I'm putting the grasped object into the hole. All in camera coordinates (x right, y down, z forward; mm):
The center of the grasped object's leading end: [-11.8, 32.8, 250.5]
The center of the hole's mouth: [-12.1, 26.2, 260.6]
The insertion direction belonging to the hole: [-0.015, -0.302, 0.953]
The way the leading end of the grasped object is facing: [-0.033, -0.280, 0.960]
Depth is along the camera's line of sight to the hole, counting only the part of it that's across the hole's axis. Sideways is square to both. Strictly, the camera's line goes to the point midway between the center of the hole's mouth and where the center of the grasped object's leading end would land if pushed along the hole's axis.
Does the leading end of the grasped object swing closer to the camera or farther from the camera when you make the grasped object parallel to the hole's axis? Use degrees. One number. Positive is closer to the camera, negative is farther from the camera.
1
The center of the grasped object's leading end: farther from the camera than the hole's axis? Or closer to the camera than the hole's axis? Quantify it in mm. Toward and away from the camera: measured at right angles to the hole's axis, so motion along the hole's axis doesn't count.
3.3 mm farther
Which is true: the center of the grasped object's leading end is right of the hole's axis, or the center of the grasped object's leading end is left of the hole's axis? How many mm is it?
0.3 mm right
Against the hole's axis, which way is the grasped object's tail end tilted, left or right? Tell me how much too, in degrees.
1° right
